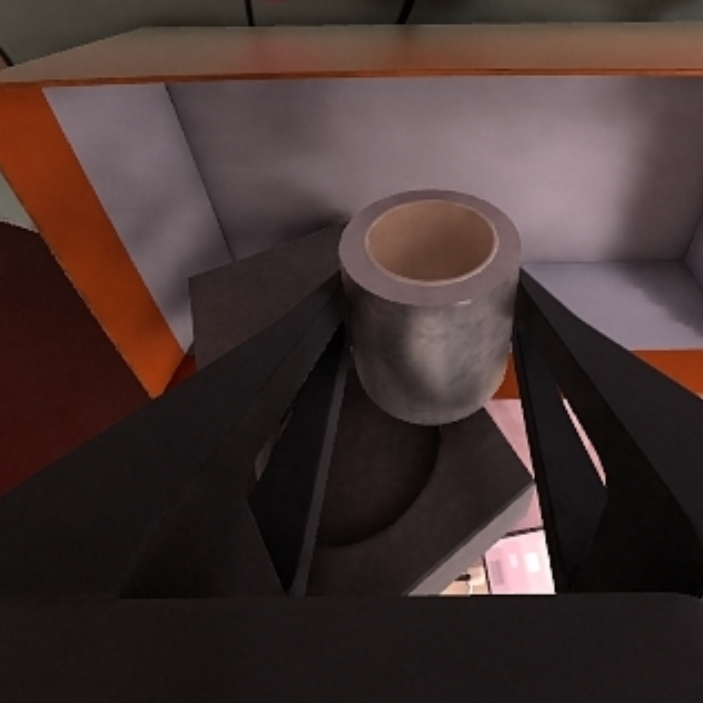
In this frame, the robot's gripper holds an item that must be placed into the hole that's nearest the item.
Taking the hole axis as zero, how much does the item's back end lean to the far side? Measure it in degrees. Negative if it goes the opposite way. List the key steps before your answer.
Leading end at (431, 347)
30 mm back along its center line: (431, 273)
If it were straight, that would be at (431, 278)
The difference has a component of 4.5 px to the far side
At about 2.86 px/mm, that's 4.5 / 2.86 = 1.6 mm
Its back end leans asin(1.6 / 30) = 3° that way, so its leading end points to the near side
Final answer: +3
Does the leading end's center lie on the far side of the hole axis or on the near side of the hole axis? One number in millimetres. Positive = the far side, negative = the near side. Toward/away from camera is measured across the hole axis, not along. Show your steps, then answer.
Leading end at (431, 347), hole at (352, 425)
Gap along the axis ≈ 12.9 mm
Pushed straight in, it lands at (432, 372)
Its miss has a component of 36.3 px to the far side
Scale that way ≈ 3.31 px/mm
Offset = 36.3 / 3.31 = 11.0 mm
Final answer: +11.0
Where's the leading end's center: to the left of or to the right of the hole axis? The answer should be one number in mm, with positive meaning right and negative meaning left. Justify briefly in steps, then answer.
Leading end at (431, 347), hole at (352, 425)
Gap along the axis ≈ 12.9 mm
Pushed straight in, it lands at (432, 372)
Its miss has a component of 85.4 px right
Scale that way ≈ 3.35 px/mm
Offset = 85.4 / 3.35 = 25.5 mm
Final answer: +25.5
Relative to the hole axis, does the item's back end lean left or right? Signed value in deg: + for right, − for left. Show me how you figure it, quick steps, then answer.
Leading end at (431, 347)
30 mm back along its center line: (431, 273)
If it were straight, that would be at (431, 278)
The difference has a component of 1.2 px right
At about 3.72 px/mm, that's 1.2 / 3.72 = 0.3 mm
Its back end leans asin(0.3 / 30) = 1° that way, so its leading end points left
Final answer: +1
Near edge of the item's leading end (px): (448, 425)
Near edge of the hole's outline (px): (353, 544)
